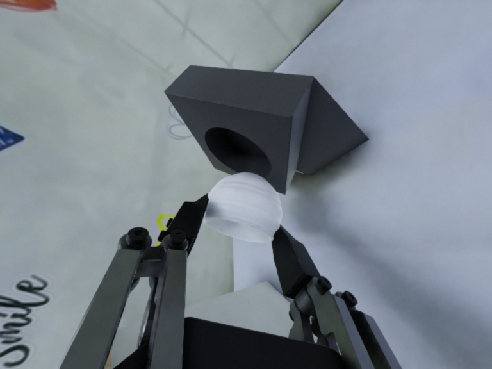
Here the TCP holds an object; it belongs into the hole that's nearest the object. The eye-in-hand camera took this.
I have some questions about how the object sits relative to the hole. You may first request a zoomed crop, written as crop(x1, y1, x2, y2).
crop(200, 70, 370, 240)
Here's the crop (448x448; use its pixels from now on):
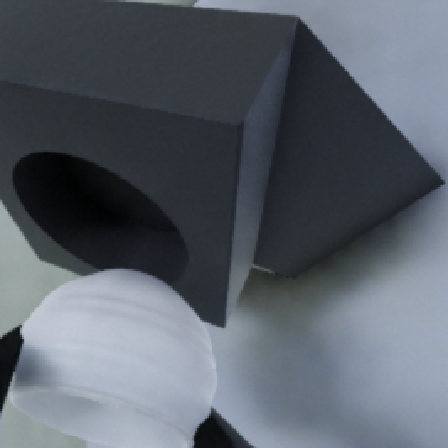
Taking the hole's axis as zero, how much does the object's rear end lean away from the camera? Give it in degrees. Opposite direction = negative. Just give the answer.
-11
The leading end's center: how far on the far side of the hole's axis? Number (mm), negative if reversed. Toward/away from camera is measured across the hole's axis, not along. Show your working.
Leading end at [134, 295], hole at [98, 228]
Gap along the axis ≈ 14.4 mm
Pushed straight in, it lands at [152, 261]
Its miss has a component of 1.0 px further from the camera
Scale that way ≈ 1.28 px/mm
Offset = 1.0 / 1.28 = 0.8 mm
=> 0.8
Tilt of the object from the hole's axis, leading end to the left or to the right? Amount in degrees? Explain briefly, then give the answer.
Leading end at [134, 295]
30 mm back along its center line: [112, 377]
If it were straight, that would be at [92, 374]
The difference has a component of 17.3 px to the right
At about 3.22 px/mm, that's 17.3 / 3.22 = 5.4 mm
Its rear end leans asin(5.4 / 30) = 10° that way, so its leading end points to the left
=> Left, 10°
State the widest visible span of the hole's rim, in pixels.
201 px
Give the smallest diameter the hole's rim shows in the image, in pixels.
91 px
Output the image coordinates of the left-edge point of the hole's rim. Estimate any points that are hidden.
[12, 178]
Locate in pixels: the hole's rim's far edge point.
[85, 262]
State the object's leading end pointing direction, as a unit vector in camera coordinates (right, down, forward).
[0.24, -0.84, 0.49]
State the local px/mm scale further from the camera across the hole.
1.3
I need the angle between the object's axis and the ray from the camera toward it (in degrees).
59°
